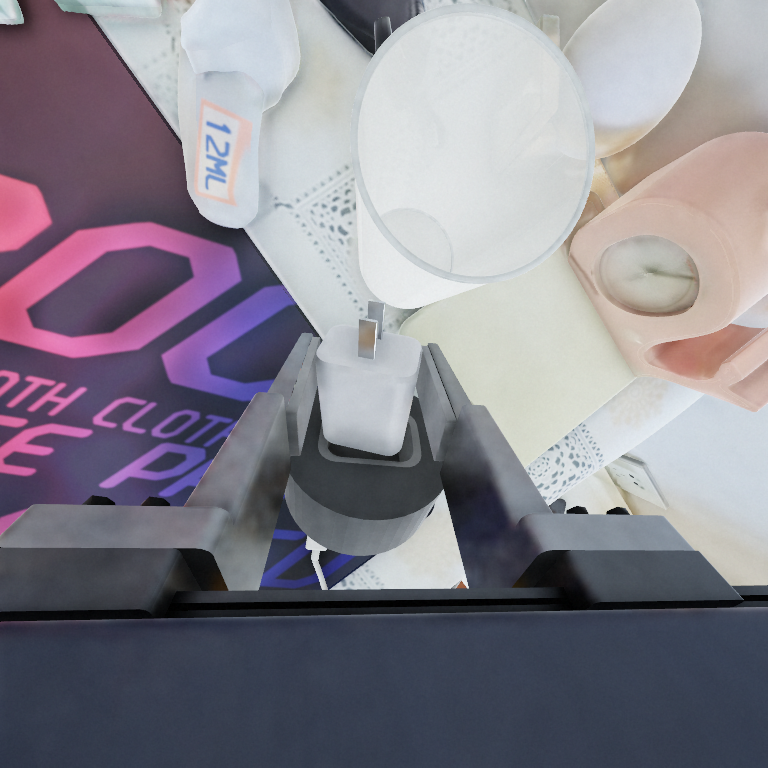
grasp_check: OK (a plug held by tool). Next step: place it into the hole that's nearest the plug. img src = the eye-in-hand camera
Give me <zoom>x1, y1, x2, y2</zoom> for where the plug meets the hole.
<zoom>290, 260, 530, 500</zoom>
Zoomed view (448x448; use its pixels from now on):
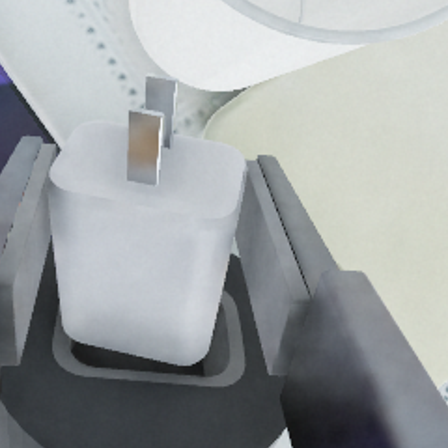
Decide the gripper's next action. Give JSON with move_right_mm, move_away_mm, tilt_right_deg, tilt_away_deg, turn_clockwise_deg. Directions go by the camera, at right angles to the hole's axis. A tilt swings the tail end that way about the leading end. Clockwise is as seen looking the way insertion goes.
{"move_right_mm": 3.2, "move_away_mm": 1.1, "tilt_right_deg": 5, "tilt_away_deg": 6, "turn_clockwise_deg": -13}
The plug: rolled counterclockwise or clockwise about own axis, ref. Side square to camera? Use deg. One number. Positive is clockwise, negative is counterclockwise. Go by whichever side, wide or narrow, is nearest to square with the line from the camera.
12
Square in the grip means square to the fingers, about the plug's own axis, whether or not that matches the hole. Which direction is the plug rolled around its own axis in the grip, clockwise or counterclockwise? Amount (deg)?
Clockwise, 14 deg
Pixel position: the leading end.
(141, 317)
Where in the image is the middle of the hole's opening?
(151, 324)
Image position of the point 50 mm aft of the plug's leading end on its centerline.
(149, 177)
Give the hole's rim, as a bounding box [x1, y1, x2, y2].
[64, 276, 234, 379]
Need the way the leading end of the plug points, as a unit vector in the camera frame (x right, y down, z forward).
[-0.08, 0.70, 0.71]
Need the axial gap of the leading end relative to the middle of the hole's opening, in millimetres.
3.1 mm
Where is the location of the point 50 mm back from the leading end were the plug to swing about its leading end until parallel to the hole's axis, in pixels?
(175, 168)
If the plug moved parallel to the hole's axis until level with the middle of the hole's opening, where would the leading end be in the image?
(139, 325)
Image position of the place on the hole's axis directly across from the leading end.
(153, 317)
